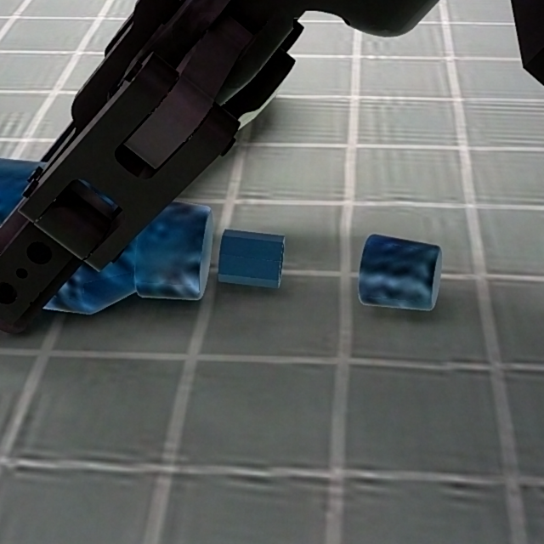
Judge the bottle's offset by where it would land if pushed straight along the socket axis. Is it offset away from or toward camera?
Away

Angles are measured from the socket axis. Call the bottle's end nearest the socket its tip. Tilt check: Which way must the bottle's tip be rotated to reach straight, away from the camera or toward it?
The tip must be rotated 10° toward the camera.

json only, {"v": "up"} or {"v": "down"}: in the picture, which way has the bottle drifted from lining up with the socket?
{"v": "down"}
